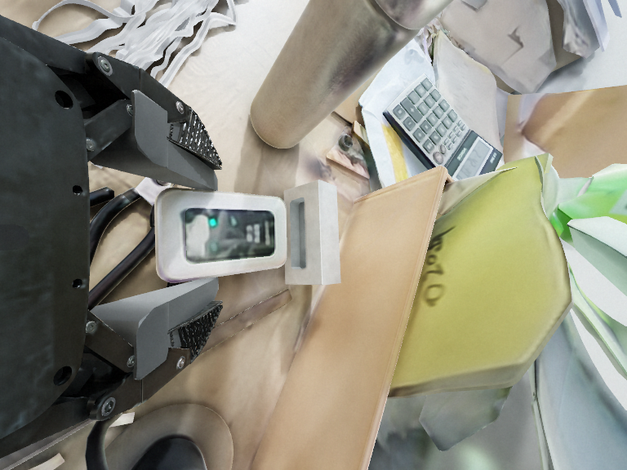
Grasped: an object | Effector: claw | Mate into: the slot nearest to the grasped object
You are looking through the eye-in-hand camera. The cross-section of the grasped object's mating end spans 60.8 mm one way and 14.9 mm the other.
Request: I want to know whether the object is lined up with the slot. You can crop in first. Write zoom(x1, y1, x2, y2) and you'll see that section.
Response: zoom(120, 110, 370, 360)
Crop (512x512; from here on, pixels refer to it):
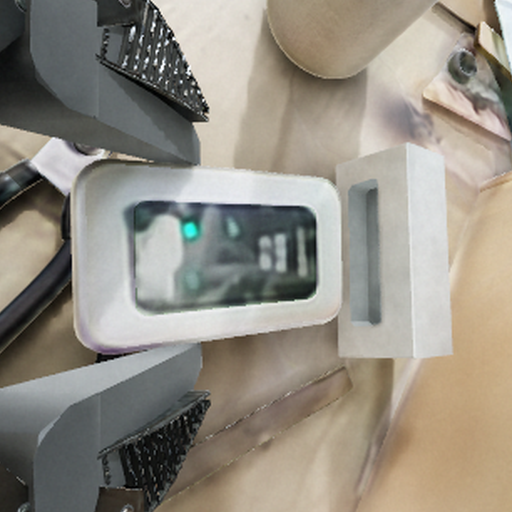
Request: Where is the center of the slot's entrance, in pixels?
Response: [364, 252]
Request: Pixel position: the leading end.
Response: [334, 250]
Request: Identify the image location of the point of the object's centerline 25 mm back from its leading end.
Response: [283, 251]
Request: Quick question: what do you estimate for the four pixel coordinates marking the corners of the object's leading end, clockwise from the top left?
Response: [324, 193], [342, 190], [345, 309], [326, 306]
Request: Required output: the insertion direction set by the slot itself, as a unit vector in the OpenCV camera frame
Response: [0.65, 0.08, 0.76]
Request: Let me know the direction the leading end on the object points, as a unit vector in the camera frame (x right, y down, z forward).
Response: [0.75, -0.03, 0.66]
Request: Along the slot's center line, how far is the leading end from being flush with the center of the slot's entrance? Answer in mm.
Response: 10.5 mm
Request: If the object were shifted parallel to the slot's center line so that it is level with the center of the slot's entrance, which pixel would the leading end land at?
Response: [351, 252]
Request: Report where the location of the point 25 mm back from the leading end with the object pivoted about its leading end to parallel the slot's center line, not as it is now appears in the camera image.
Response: [288, 244]
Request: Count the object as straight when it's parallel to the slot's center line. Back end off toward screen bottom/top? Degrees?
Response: Toward screen bottom, 6.8°
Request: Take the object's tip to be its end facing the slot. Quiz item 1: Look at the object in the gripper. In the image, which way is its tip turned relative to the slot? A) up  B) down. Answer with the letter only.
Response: A
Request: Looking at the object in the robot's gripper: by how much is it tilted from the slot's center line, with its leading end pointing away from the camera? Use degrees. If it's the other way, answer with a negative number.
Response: -7.7
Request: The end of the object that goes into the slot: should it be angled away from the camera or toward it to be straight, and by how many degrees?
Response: Away from the camera, 7.7°
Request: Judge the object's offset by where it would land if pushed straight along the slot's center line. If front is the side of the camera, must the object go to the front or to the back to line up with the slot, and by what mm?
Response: To the front, 7.7 mm.
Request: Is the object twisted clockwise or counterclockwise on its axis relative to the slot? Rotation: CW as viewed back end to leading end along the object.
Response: clockwise
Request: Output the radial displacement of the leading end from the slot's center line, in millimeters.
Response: 7.7
